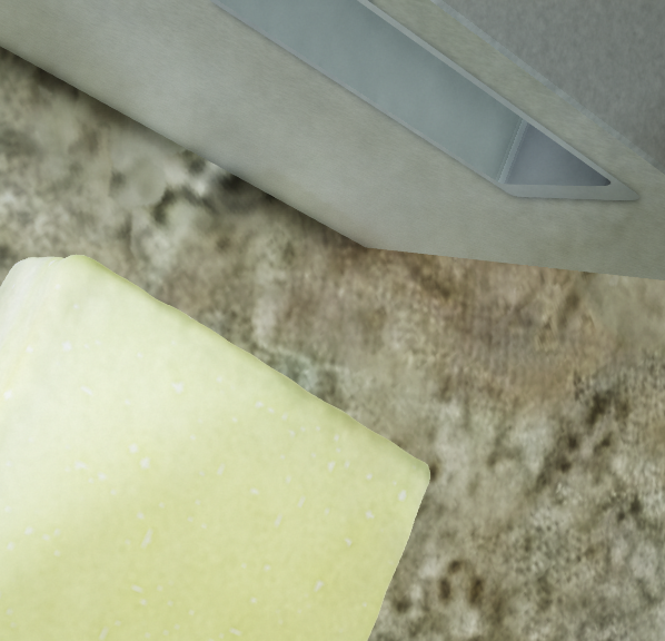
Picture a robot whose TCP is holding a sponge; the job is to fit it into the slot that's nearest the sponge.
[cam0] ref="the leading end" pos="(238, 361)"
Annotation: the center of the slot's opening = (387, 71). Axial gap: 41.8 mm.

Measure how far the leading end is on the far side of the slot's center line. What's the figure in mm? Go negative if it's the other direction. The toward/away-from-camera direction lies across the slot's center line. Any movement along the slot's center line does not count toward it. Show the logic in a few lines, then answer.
Leading end at (238, 361), slot at (387, 71)
Gap along the axis ≈ 41.8 mm
Pushed straight in, it lands at (343, 102)
Its miss has a component of 45.0 px farther from the camera
Scale that way ≈ 2.32 px/mm
Offset = 45.0 / 2.32 = 19.4 mm
Answer: 19.4

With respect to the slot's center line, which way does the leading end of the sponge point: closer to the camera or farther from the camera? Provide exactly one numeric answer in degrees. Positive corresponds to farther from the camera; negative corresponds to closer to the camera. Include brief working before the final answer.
If it were straight, the sponge would be seen about 87° from end-on
It's seen about 79° from end-on
Its tail end leans 87 - 79 = 8° closer to the camera, so its leading end points farther from the camera
Answer: 8

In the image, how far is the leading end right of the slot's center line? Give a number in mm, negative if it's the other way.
-4.1

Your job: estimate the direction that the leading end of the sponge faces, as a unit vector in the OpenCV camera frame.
[0.40, -0.89, 0.22]

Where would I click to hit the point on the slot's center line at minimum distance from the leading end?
(269, 365)

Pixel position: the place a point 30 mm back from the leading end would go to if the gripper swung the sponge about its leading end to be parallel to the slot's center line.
(160, 555)
